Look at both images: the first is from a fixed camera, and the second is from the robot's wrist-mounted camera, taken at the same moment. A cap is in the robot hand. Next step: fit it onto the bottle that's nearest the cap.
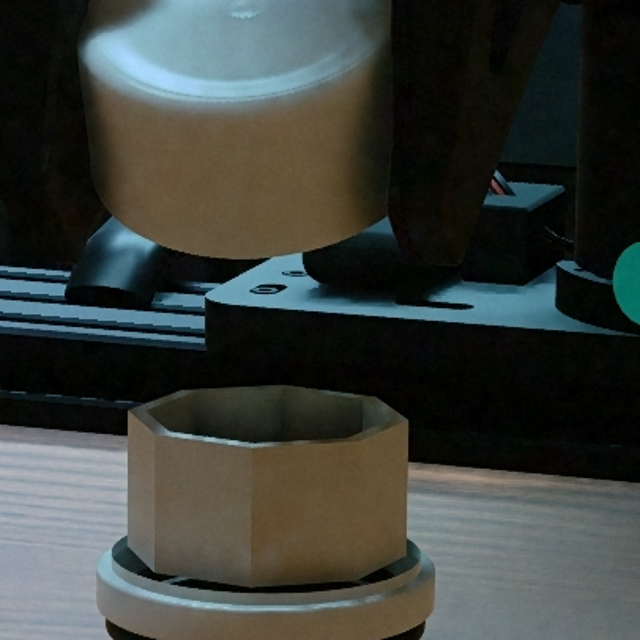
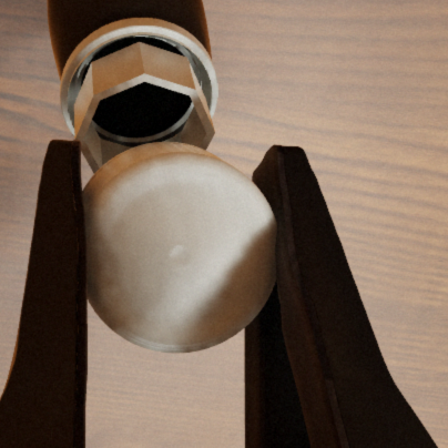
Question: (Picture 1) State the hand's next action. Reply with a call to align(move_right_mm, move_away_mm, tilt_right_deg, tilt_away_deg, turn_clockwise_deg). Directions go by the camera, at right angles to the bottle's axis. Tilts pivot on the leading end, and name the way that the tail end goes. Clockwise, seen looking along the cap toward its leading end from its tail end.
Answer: align(0.7, -5.0, 6, 27, 0)
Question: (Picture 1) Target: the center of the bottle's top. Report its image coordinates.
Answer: [268, 415]
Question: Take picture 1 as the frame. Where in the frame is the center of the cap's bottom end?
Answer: [262, 155]
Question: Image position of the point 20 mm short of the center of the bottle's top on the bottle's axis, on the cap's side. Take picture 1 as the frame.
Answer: [270, 189]
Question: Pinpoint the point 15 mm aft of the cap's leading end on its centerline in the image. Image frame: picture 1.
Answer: [245, 14]
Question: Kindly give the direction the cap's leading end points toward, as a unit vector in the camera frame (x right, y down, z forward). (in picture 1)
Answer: [0.04, 0.75, 0.66]
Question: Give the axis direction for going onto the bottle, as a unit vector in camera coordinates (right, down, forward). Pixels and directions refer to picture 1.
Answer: [-0.03, 0.97, 0.23]
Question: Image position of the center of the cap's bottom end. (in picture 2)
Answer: [164, 235]
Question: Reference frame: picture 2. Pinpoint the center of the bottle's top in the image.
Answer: [144, 136]
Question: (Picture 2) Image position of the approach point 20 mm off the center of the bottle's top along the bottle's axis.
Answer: [155, 203]
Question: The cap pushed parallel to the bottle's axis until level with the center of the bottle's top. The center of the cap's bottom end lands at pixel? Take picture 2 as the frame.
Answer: [152, 159]
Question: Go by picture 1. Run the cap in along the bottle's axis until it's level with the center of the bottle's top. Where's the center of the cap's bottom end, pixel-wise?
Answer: [259, 402]
